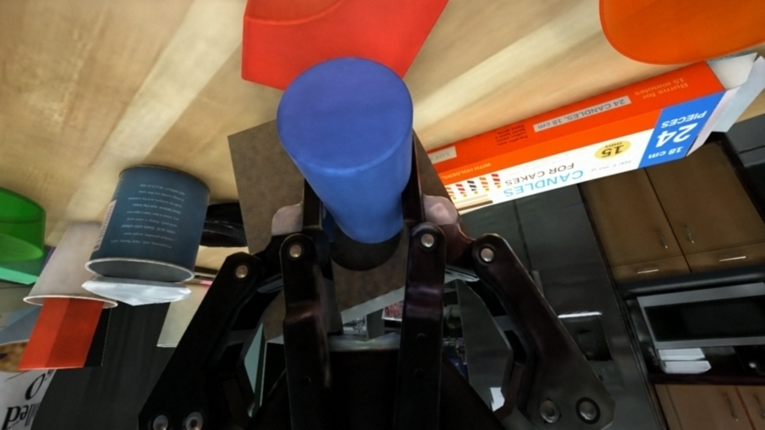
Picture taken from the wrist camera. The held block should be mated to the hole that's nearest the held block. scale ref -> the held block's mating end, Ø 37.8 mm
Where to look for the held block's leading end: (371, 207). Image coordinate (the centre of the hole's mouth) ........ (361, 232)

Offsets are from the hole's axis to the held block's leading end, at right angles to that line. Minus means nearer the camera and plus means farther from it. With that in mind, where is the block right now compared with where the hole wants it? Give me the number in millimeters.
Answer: +8 mm

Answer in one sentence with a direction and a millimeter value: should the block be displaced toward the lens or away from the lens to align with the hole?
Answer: It should be displaced 8 mm toward the lens.

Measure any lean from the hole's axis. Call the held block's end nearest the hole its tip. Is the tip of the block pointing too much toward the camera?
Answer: No

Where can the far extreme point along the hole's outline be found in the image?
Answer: (350, 199)

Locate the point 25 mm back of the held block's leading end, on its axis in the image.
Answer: (365, 186)

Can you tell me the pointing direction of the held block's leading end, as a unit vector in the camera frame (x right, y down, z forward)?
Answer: [0.07, 0.32, 0.95]

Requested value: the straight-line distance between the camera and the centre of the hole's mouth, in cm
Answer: 16.0 cm

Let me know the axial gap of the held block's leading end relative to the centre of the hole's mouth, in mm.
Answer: 8 mm

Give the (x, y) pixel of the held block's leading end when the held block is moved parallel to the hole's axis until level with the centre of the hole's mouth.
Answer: (373, 213)
